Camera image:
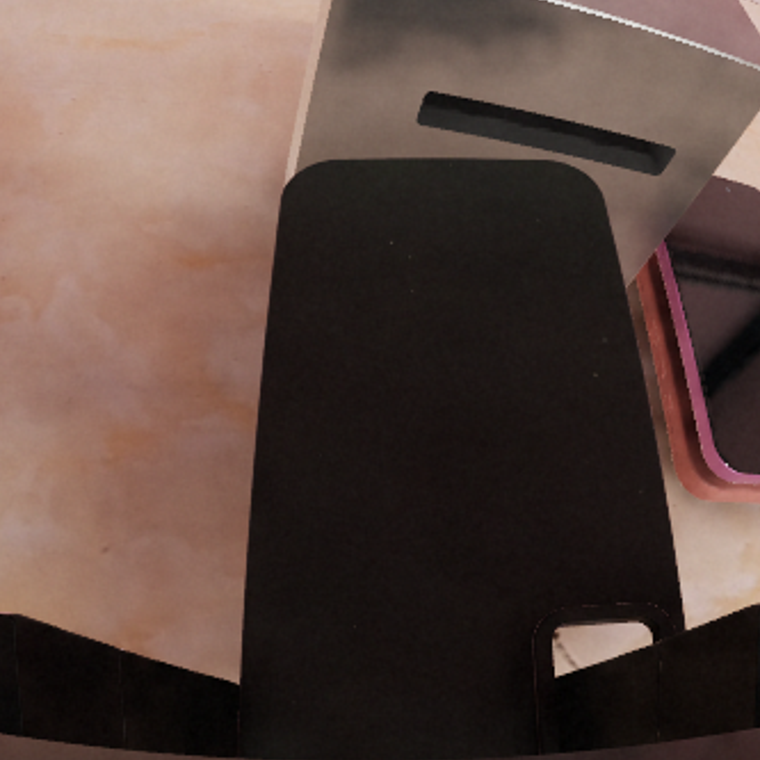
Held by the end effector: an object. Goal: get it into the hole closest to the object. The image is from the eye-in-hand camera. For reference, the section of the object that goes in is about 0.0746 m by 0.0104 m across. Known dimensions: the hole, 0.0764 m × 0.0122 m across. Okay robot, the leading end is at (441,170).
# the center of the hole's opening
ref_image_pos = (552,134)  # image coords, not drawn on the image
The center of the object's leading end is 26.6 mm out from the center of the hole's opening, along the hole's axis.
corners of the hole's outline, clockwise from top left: (426,90), (678,149), (659,177), (414,124)
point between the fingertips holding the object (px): (407,711)
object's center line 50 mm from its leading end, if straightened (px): (454,344)
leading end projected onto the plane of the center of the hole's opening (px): (435,102)
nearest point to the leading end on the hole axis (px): (568,202)

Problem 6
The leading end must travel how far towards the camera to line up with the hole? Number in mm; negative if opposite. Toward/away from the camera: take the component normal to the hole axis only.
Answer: -17.8

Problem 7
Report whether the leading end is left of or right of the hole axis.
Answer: left

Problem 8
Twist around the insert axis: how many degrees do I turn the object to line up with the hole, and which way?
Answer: 14°, clockwise

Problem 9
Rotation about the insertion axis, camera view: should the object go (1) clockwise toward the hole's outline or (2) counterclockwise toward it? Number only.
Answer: 1
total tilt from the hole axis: 1°
